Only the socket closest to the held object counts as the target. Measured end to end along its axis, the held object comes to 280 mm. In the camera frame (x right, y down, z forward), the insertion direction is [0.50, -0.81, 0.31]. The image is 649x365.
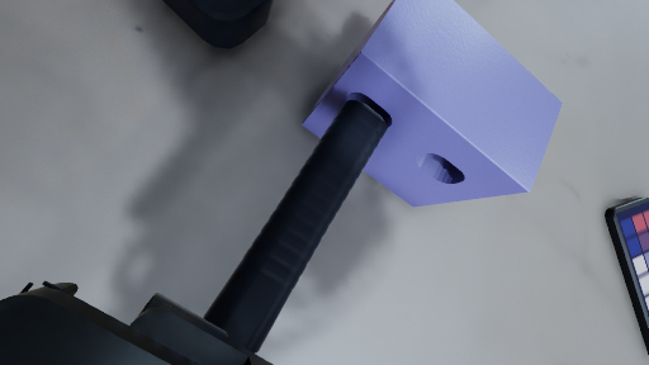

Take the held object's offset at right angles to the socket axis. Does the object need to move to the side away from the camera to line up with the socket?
No
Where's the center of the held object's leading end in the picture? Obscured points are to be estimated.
(365, 116)
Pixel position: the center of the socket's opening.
(367, 112)
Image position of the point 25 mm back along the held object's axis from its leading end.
(345, 149)
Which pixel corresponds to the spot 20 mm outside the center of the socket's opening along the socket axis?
(350, 139)
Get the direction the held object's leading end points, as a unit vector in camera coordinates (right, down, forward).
[0.50, -0.80, 0.33]
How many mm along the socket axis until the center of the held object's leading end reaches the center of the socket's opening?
1 mm
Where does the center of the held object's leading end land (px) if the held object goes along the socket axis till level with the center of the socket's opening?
(365, 115)
